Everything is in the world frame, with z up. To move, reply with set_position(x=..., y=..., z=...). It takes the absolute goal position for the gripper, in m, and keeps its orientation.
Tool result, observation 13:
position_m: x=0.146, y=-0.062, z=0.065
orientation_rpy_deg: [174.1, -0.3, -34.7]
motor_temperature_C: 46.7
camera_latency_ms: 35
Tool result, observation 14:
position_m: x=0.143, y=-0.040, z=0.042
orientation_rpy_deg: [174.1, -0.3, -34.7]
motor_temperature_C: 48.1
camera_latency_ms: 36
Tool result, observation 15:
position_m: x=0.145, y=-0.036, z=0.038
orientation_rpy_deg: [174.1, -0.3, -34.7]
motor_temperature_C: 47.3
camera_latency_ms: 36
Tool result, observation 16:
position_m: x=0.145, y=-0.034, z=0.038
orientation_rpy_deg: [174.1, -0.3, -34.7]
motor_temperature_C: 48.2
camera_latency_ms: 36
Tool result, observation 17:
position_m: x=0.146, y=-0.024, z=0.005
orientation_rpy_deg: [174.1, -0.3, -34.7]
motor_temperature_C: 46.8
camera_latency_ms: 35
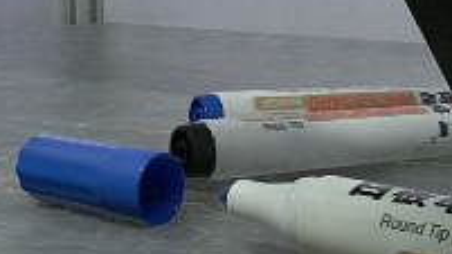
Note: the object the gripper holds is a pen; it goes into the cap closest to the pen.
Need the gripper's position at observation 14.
x=0.143, y=-0.040, z=0.042

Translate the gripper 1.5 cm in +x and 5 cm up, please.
set_position(x=0.161, y=-0.024, z=0.055)
